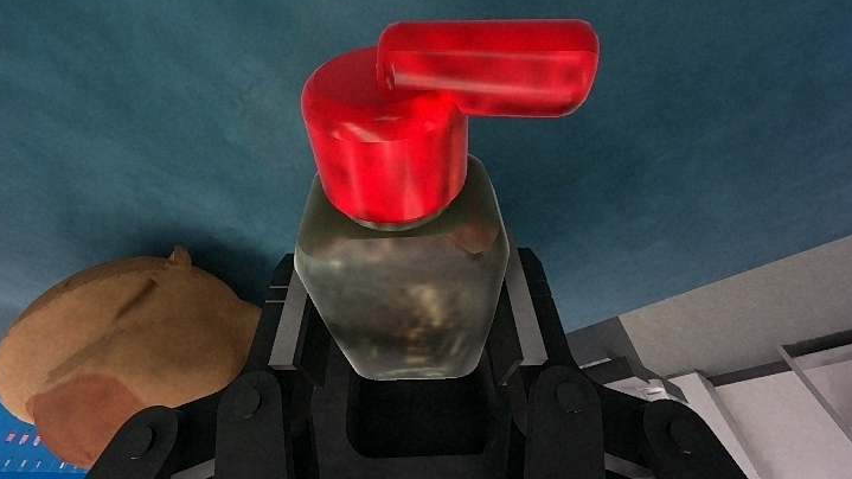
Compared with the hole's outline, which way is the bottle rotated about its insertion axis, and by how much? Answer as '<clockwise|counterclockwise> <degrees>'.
clockwise 2
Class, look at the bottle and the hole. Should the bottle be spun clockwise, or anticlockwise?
anticlockwise
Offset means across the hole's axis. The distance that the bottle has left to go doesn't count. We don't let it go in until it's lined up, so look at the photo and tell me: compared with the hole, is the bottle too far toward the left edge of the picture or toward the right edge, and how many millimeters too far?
Toward the left edge, 3 mm
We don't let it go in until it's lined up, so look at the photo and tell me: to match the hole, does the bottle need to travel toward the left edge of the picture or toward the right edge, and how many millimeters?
Toward the right edge, 3 mm
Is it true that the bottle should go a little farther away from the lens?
No
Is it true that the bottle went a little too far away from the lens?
Yes
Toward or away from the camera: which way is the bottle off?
Away from the camera
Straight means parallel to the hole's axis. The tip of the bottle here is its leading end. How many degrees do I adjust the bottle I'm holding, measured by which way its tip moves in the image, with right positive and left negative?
-4°
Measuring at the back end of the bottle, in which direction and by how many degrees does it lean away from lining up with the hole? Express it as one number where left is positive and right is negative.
+4°
